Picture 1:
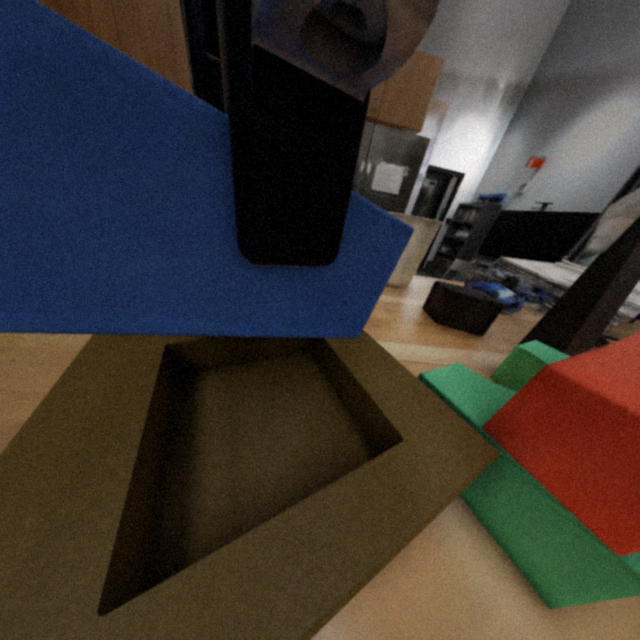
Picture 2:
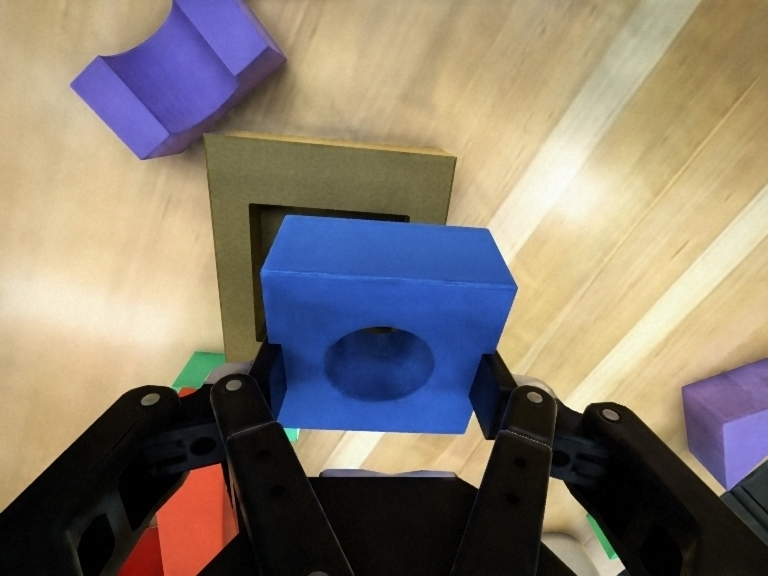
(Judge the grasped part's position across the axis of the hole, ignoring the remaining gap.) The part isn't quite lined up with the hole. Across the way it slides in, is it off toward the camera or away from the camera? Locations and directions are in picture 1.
away
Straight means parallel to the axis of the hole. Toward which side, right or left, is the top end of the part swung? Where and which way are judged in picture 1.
right
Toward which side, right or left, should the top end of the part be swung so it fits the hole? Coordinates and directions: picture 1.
left
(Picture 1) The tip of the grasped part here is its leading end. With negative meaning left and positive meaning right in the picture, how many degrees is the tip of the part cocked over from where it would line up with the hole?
-11.8°
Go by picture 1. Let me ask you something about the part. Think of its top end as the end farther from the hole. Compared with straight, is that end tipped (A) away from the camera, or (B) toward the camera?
A
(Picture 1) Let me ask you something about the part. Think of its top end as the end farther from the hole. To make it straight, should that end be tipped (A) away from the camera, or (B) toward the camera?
B
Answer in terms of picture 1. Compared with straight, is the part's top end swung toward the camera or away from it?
The top end is swung away from the camera.
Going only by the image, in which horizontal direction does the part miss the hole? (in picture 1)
Leftward
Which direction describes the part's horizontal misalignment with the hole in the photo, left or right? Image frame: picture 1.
Left
